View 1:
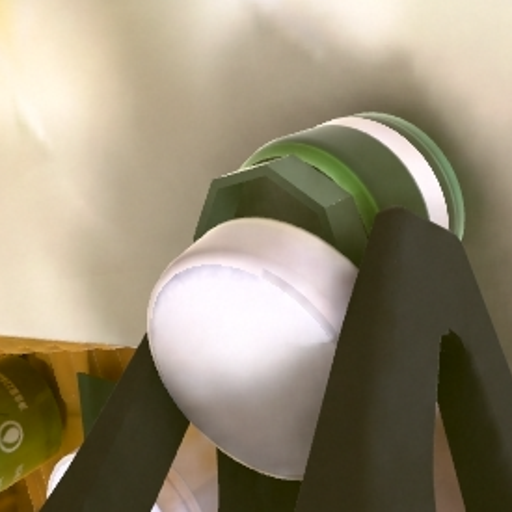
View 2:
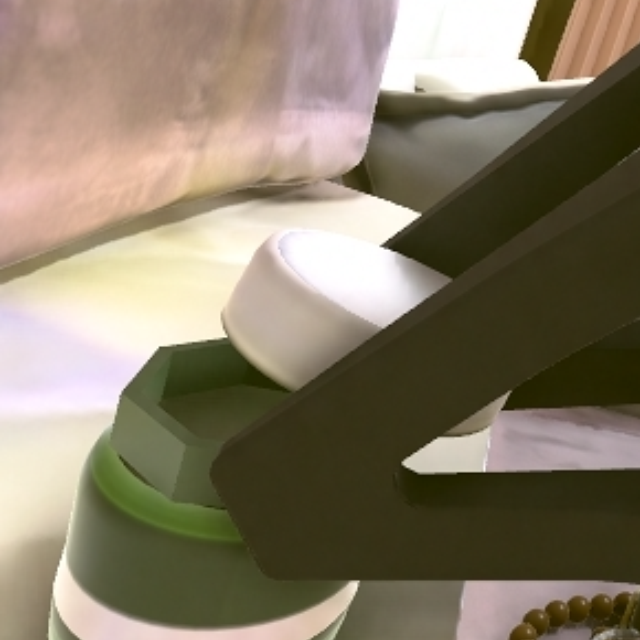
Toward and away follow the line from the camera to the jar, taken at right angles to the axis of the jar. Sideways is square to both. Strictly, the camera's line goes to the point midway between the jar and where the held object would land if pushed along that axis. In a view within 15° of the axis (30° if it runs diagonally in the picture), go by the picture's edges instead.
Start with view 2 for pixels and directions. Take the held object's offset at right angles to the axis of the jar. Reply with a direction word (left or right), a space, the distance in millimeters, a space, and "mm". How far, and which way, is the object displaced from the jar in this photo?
right 8 mm

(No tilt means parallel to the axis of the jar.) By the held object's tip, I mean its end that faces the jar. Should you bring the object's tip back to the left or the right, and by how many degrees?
The right, 10°

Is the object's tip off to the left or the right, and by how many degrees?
The left, 10°

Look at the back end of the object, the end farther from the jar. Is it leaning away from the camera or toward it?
Away

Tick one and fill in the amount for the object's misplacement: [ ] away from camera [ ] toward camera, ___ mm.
Away from camera, 4 mm

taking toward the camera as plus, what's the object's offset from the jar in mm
-4 mm

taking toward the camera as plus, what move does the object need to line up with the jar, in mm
+4 mm
